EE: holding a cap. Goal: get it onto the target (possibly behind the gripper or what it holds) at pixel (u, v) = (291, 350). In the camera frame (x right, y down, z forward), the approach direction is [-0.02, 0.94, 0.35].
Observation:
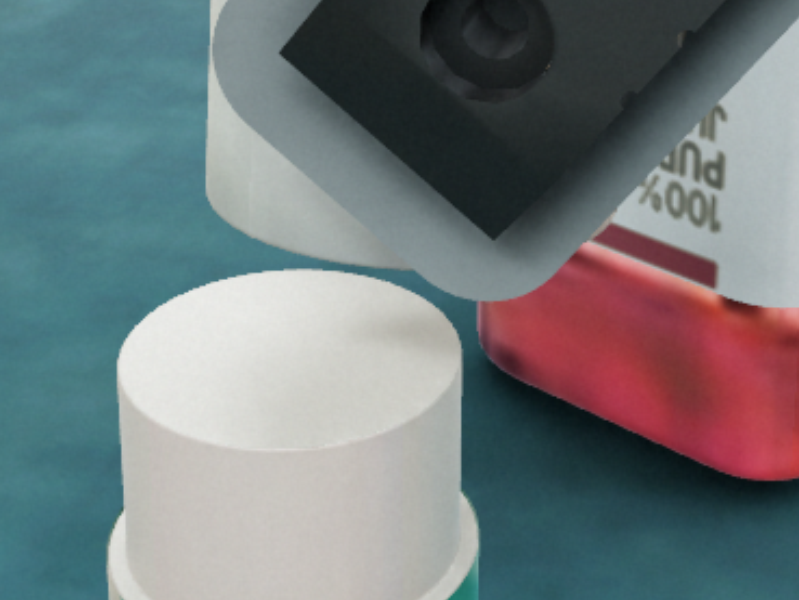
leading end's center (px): (413, 193)
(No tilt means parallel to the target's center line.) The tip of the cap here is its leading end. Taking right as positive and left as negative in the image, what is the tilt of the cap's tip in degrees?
-3.4°
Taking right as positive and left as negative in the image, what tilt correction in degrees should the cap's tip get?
3.4°
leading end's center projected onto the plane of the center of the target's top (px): (414, 368)
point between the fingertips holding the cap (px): (495, 6)
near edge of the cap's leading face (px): (422, 272)
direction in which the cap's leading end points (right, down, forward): [-0.07, 0.97, 0.23]
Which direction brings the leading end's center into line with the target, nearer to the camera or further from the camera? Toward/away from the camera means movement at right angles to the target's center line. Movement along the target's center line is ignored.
further
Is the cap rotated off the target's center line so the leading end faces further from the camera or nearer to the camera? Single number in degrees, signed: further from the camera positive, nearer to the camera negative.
-6.7
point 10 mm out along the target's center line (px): (287, 211)
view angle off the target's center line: 58.8°
